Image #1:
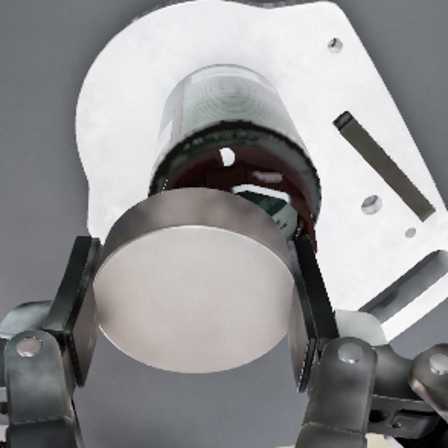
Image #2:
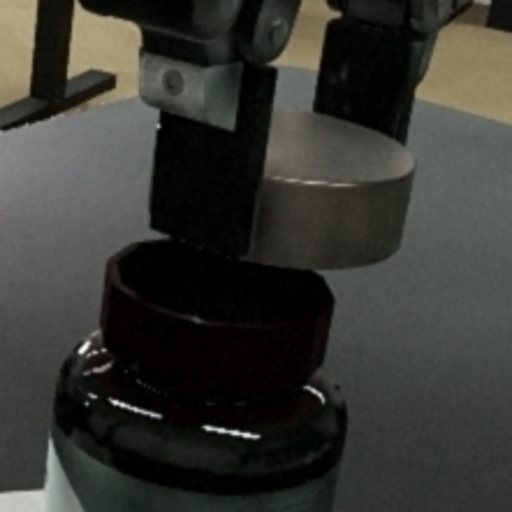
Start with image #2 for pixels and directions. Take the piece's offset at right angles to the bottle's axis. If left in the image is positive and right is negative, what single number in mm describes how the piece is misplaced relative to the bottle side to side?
-9 mm

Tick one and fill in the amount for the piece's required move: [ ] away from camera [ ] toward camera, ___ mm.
Toward camera, 11 mm

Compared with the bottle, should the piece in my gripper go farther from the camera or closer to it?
It should go closer to the camera.

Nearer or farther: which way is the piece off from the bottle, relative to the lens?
Farther
